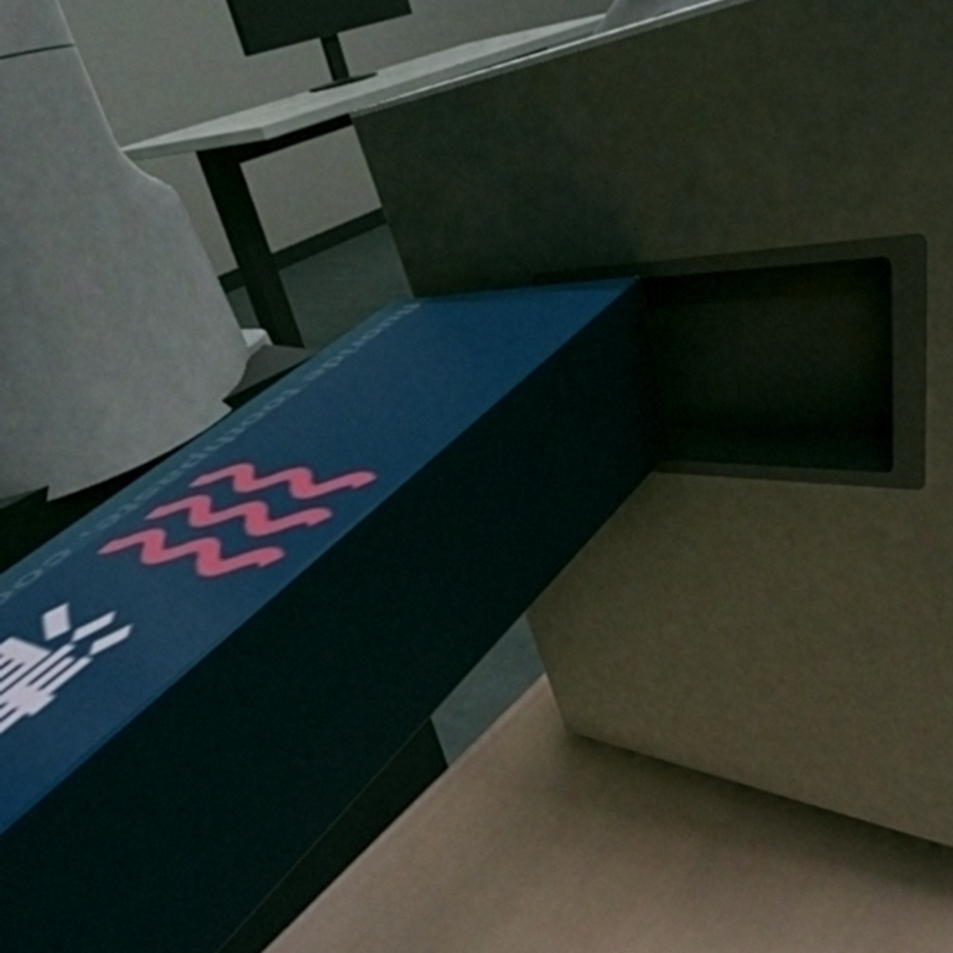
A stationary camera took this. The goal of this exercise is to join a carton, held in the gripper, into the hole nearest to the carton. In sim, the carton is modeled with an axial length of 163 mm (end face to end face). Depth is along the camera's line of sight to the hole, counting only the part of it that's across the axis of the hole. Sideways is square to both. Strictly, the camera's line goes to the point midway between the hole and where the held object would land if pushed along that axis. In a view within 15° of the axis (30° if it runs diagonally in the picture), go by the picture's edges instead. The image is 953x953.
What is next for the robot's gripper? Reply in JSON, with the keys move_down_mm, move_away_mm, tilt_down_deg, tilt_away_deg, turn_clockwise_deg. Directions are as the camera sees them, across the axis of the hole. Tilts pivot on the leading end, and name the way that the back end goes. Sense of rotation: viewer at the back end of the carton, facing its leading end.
{"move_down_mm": 16.1, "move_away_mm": -27.8, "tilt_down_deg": -5, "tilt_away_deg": -2, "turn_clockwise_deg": 0}
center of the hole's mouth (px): (710, 372)
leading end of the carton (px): (526, 368)
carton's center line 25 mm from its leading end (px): (421, 453)
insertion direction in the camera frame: [0.62, -0.46, 0.64]
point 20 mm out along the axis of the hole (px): (628, 436)
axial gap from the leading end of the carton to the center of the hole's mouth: 3.3 mm
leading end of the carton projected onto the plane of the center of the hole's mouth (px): (539, 360)
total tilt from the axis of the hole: 5 degrees
